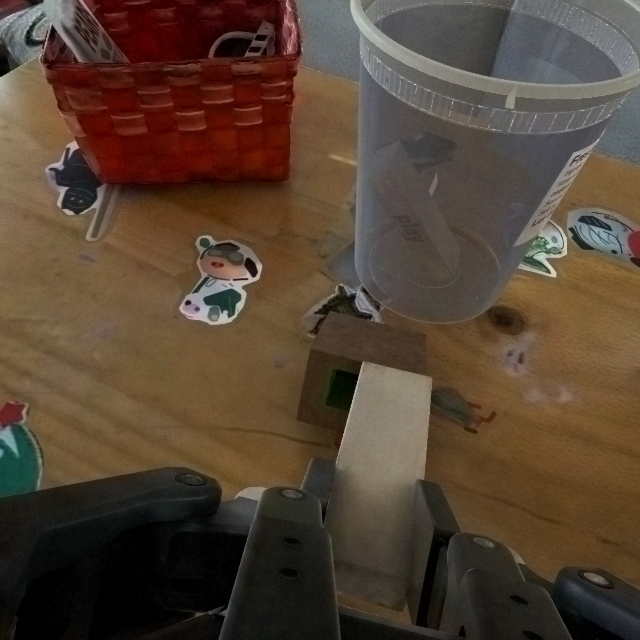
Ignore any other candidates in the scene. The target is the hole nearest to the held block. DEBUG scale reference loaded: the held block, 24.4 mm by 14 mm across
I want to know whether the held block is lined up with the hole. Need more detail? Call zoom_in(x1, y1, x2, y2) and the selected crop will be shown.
zoom_in(200, 270, 560, 630)
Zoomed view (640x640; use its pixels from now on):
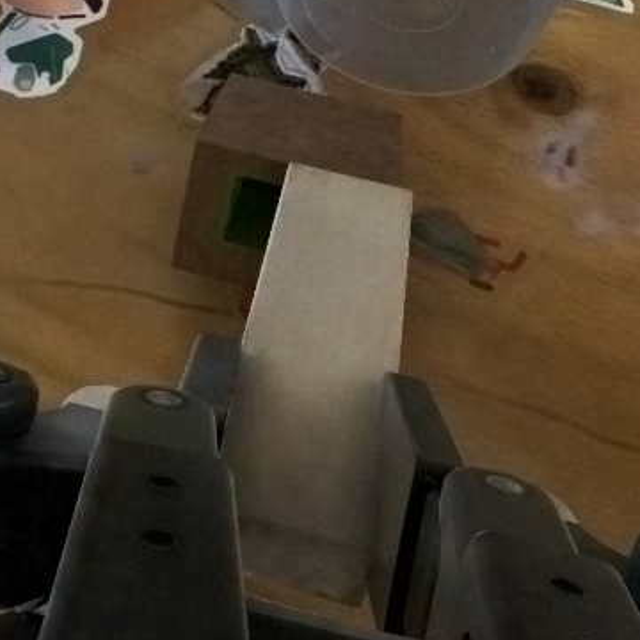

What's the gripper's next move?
Tilt the held block's back end 13.4 degrees closer to the camera, pivoting on its leading end. Shift the held block 9.9 mm left and 9.5 mm farther from the camera. Then push it straight in.

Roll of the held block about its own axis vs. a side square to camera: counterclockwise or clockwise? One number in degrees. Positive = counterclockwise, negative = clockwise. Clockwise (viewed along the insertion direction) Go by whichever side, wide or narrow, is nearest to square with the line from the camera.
-3.5
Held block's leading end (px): (344, 202)
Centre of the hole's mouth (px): (289, 223)
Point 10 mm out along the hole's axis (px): (284, 247)
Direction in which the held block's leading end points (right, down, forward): [0.22, -0.53, 0.82]
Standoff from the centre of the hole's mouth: 4.6 mm
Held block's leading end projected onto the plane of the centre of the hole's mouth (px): (345, 192)
